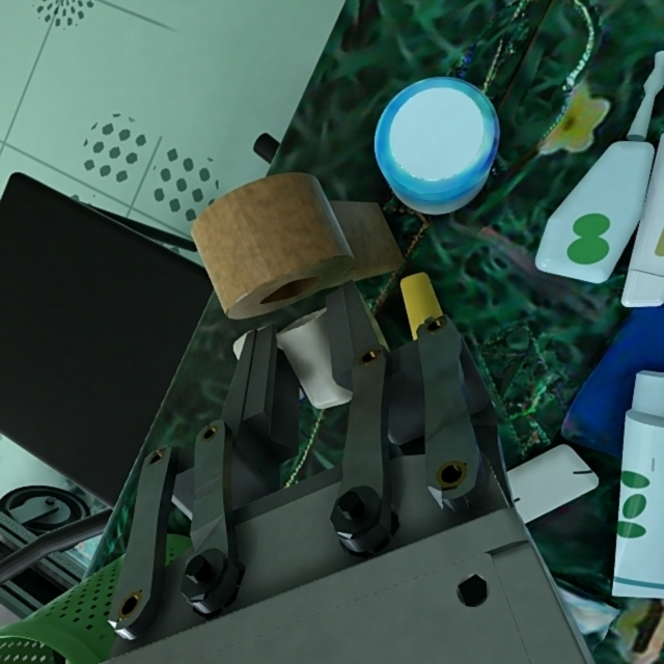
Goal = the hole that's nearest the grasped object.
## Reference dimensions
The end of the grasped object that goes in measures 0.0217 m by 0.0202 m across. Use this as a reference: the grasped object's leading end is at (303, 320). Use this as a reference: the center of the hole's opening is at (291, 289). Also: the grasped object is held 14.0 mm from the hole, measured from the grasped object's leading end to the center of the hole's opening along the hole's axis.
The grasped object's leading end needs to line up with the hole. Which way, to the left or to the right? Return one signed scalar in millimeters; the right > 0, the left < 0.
1
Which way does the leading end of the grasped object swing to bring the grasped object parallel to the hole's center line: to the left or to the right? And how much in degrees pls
4° right
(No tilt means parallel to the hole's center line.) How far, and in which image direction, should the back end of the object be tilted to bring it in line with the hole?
4° to the left
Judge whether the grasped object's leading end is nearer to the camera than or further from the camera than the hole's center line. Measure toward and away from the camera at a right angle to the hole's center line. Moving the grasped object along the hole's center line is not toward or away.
nearer
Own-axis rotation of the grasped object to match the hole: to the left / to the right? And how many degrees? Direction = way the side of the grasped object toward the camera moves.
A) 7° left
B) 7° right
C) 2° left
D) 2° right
A
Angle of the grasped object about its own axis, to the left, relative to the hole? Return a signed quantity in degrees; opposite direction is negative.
-7
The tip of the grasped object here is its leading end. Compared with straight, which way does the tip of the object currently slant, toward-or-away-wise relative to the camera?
Toward the camera
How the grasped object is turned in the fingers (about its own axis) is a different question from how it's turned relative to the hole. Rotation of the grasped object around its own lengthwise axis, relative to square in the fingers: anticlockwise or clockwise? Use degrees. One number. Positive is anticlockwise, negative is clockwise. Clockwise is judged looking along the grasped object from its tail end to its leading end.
22
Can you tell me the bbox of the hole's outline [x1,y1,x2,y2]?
[260, 275, 323, 303]
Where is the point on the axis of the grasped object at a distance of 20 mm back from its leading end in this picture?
(327, 364)
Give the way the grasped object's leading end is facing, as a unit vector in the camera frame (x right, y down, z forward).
[-0.46, -0.88, -0.15]
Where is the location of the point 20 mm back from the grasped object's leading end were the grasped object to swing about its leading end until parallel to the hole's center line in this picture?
(324, 366)
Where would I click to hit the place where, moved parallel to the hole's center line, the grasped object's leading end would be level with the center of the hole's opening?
(289, 288)
